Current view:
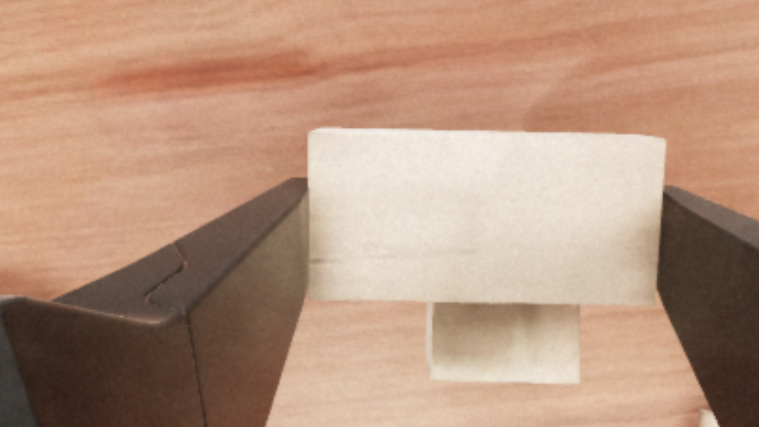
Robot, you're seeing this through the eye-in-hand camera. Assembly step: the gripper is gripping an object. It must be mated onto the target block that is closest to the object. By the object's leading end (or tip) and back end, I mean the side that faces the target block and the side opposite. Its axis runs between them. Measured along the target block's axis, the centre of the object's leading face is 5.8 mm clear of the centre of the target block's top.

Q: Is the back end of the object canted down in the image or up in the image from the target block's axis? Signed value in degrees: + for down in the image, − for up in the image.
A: 14

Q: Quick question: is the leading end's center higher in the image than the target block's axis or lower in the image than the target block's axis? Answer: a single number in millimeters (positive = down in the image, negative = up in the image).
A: -20

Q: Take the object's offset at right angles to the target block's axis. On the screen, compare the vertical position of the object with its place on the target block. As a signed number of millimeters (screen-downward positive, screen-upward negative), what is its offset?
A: -20 mm

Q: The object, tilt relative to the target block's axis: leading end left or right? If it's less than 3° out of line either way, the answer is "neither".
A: neither

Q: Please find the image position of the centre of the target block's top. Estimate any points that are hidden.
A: x=506, y=307

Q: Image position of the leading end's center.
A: x=477, y=206

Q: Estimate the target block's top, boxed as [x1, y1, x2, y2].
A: [429, 230, 583, 386]

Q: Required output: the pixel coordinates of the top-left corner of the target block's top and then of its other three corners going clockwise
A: x=431, y=230, x=581, y=233, x=583, y=386, x=429, y=383

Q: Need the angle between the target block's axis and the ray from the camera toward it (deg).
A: 11

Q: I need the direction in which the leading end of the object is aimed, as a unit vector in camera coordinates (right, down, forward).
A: [-0.01, -0.12, 0.99]

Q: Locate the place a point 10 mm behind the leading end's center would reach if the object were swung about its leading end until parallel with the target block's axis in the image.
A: x=483, y=202

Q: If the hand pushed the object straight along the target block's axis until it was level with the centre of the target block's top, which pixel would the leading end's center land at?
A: x=473, y=208

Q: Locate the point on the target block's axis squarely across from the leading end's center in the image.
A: x=511, y=310
